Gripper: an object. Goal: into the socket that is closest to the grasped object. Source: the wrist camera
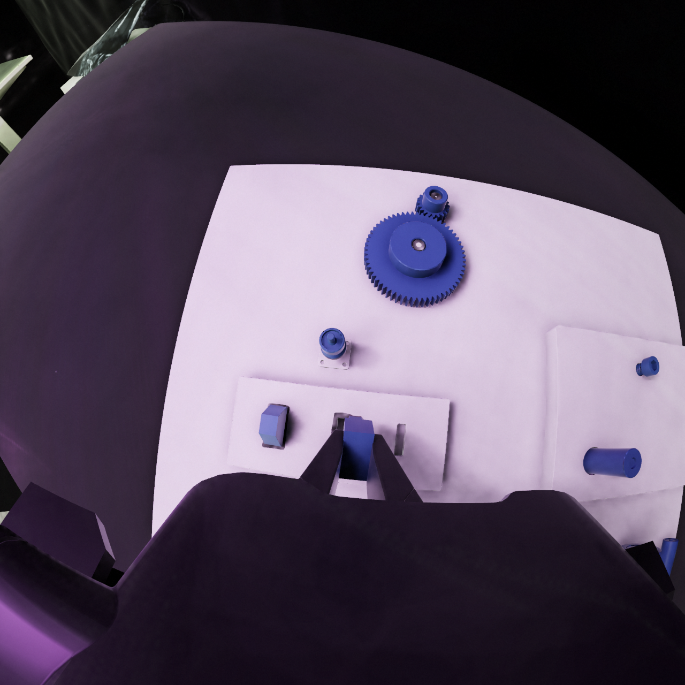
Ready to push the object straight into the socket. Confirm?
No. Tilt the object's tail end 21° toward the top of the picture, pivoting on its leading end. Shift the object 5.5 mm to the left and 1.7 mm toward the bottom of the picture. Then slide it straight in.
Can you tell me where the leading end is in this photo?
[355, 432]
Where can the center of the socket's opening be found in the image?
[344, 435]
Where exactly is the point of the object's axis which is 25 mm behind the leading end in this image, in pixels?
[355, 455]
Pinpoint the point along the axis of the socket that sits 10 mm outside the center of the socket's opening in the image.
[344, 435]
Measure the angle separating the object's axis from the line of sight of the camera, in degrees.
21°
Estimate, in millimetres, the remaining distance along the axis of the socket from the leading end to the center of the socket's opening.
Can't tell exactly when looking along the axis: about 10 to 28 mm. A look from the side would help.
